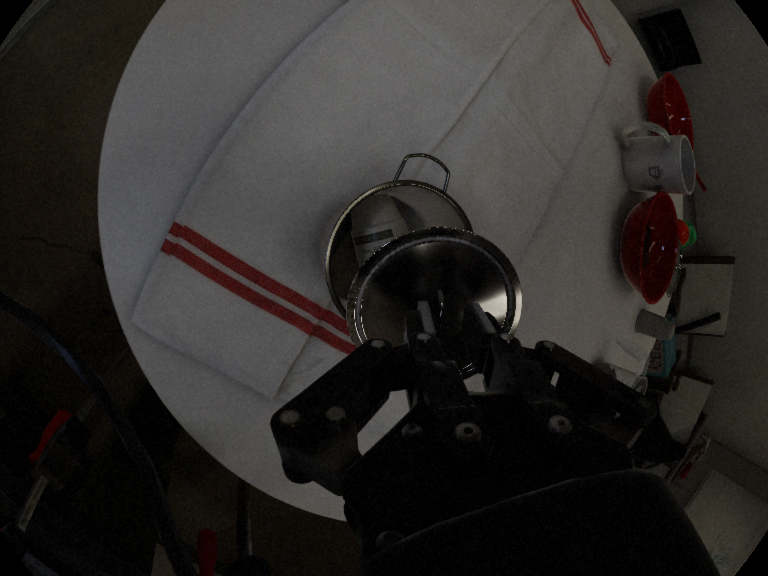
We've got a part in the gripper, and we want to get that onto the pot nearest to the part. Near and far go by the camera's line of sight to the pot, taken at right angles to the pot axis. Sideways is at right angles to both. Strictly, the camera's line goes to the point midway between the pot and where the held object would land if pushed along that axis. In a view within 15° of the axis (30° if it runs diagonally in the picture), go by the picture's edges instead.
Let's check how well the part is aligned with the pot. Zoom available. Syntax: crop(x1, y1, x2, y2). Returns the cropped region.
crop(230, 90, 590, 450)
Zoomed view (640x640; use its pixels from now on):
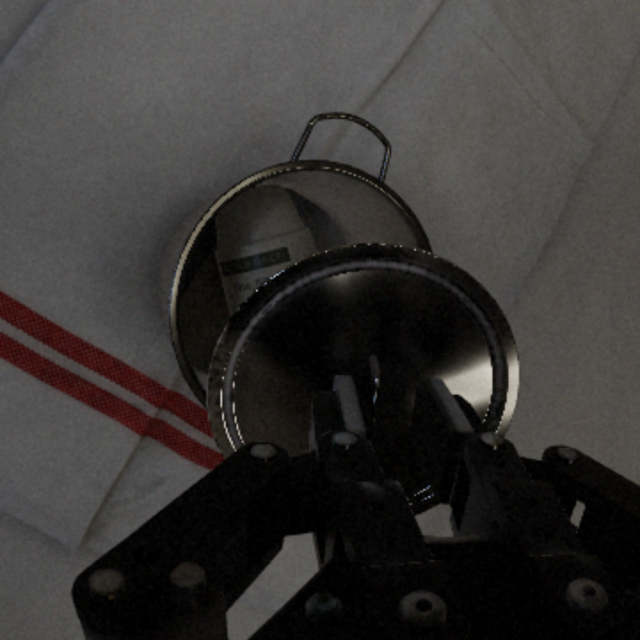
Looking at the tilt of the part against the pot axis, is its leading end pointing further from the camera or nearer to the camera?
Further
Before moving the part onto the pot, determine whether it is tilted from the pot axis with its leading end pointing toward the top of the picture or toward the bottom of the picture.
Up
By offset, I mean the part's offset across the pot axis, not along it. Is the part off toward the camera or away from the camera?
away from the camera
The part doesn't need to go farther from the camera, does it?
No, it doesn't.
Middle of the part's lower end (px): (367, 398)
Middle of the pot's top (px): (318, 309)
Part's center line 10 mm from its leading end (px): (371, 414)
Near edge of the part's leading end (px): (248, 328)
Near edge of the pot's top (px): (185, 238)
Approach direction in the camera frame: [-0.32, -0.22, 0.92]
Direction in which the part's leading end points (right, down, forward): [0.02, -0.38, 0.92]
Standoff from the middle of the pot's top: 16.5 mm
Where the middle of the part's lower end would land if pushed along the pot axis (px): (344, 384)
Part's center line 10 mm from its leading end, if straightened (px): (382, 408)
